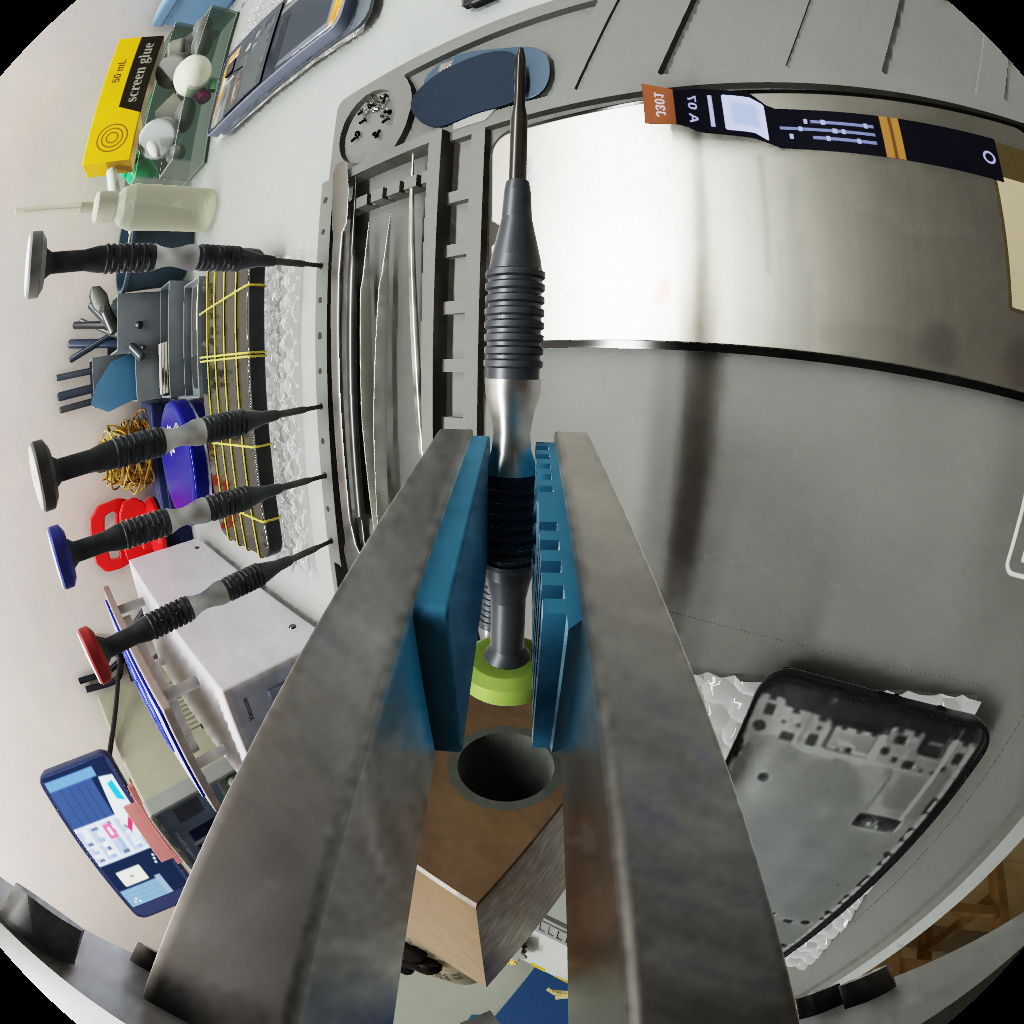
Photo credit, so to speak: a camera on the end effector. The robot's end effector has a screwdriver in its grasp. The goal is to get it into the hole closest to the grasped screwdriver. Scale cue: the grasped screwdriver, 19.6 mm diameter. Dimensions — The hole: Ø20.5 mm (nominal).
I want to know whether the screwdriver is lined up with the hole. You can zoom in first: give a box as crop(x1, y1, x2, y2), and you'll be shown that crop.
crop(210, 350, 770, 910)
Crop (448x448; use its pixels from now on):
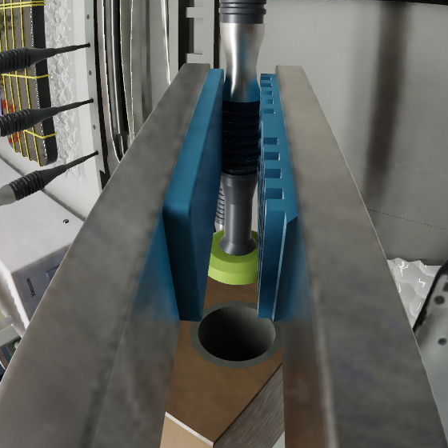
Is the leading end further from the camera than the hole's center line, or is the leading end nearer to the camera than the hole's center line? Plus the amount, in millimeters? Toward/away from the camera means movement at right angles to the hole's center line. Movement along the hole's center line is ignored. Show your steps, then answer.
Leading end at [237, 261], hole at [236, 331]
Gap along the axis ≈ 17.8 mm
Pushed straight in, it lands at [236, 309]
Its miss has a component of 22.1 px further from the camera
Scale that way ≈ 2.54 px/mm
Offset = 22.1 / 2.54 = 8.7 mm
Final answer: 8.7 mm further
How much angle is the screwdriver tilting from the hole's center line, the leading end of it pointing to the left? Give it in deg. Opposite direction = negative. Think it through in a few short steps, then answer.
Leading end at [237, 261]
50 mm back along its center line: [241, 65]
If it were straight, that would be at [239, 64]
The difference has a component of 2.3 px to the right
At about 4.81 px/mm, that's 2.3 / 4.81 = 0.5 mm
Its rear end leans asin(0.5 / 50) = 1° that way, so its leading end points to the left
Final answer: 1
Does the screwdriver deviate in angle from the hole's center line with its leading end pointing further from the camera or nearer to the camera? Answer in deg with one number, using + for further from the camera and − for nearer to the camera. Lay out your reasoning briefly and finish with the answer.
If it were straight, the screwdriver would be seen about 52° from end-on
It's seen about 51° from end-on
Its rear end leans 52 - 51 = 1° nearer to the camera, so its leading end points further from the camera
Final answer: 1
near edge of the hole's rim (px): [236, 361]
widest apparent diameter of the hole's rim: 77 px
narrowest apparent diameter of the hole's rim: 55 px
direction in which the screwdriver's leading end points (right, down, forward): [-0.02, 0.95, 0.31]
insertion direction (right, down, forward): [-0.01, 0.95, 0.30]
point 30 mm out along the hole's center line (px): [237, 242]
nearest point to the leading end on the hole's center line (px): [237, 283]
